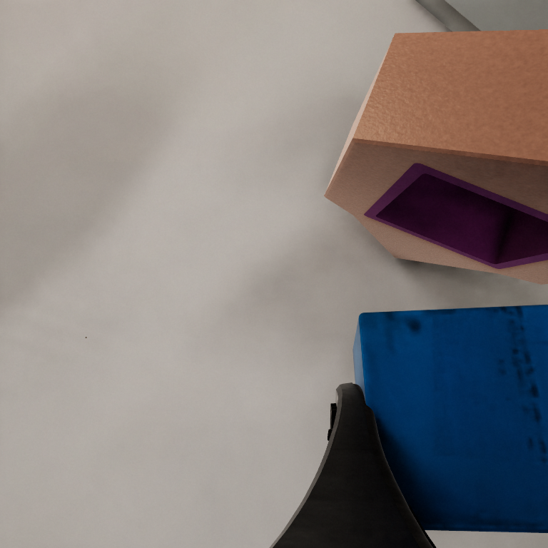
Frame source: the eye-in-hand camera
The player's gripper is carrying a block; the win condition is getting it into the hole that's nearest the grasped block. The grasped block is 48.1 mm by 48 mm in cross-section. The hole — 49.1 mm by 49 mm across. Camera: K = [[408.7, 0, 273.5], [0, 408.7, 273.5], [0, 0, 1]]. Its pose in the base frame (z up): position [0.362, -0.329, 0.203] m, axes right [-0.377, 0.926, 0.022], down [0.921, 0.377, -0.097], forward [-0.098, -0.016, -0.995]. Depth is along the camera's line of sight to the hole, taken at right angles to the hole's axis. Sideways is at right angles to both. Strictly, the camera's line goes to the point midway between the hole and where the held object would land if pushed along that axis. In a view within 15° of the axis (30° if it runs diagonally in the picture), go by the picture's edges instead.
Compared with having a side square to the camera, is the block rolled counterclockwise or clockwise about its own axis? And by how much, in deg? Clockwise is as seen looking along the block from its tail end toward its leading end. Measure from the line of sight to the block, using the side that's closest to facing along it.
clockwise, 13.8°
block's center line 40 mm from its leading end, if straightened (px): [389, 457]
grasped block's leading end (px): [435, 329]
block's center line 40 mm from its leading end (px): [458, 476]
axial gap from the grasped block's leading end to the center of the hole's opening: 35.3 mm
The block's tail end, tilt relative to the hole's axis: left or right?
right
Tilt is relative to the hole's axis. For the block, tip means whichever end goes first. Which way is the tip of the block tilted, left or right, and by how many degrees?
Left, 25.9 degrees
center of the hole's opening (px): [465, 226]
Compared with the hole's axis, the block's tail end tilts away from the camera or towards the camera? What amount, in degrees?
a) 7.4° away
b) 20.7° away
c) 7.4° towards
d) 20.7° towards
c
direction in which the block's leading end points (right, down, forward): [-0.01, -0.93, 0.36]
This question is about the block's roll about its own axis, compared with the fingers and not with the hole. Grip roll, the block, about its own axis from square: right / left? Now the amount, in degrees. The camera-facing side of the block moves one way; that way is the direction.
left, 6.5°
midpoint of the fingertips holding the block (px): [446, 411]
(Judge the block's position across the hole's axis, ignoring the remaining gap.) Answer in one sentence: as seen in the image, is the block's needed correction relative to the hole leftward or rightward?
Its needed correction is leftward.
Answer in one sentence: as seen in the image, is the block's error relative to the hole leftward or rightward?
Its error is rightward.
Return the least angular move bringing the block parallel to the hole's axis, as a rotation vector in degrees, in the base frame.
[0, 16, -22]
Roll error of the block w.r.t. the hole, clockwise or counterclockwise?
counterclockwise
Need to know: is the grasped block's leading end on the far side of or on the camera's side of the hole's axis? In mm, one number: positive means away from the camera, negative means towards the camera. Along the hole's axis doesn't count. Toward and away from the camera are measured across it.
-5.3
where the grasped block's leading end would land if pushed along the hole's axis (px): [474, 222]
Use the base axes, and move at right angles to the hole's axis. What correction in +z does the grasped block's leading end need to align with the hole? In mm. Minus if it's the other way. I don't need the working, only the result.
-5.7
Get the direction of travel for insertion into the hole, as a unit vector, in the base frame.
[-1.00, 0.00, 0.00]
